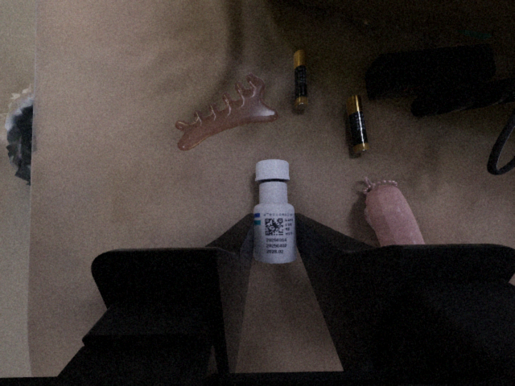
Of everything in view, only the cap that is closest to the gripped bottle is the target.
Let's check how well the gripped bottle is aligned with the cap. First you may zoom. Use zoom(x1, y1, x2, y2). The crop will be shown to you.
zoom(200, 150, 330, 280)
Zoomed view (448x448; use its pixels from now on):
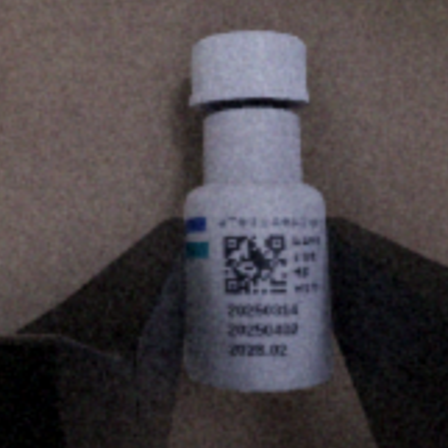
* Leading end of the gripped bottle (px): [250, 121]
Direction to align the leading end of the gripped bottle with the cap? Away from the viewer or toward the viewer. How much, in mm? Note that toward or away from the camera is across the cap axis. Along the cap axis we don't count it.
Can't tell exactly from this view: probably between 11 mm toward and 8 mm away. A closer look or another angle would help.
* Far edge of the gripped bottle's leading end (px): [251, 132]
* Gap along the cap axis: 4 mm
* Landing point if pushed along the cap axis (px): [250, 103]
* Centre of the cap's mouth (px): [248, 106]
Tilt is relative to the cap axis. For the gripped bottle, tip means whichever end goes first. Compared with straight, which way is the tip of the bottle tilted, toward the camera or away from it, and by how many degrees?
Away from the camera, 9°
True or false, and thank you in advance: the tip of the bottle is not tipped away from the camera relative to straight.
False
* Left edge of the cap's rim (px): [198, 107]
